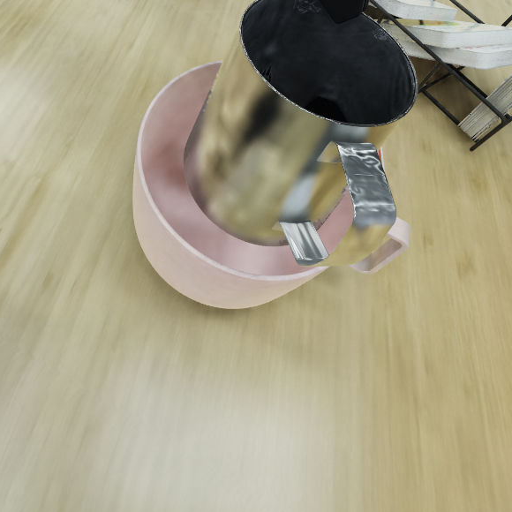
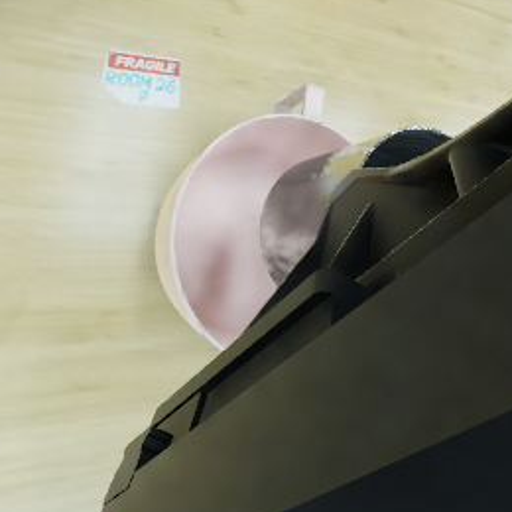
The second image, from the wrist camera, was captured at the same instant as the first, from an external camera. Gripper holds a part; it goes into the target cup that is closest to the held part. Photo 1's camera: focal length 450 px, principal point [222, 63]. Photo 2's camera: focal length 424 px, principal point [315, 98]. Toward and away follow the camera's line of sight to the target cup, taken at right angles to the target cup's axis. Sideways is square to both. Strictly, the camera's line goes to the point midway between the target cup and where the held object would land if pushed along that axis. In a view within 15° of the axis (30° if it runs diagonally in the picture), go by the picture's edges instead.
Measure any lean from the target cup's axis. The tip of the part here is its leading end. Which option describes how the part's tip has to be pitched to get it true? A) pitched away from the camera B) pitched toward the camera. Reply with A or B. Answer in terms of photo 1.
A

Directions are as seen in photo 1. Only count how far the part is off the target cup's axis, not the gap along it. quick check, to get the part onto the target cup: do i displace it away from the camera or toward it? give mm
away from the camera, 14.0 mm
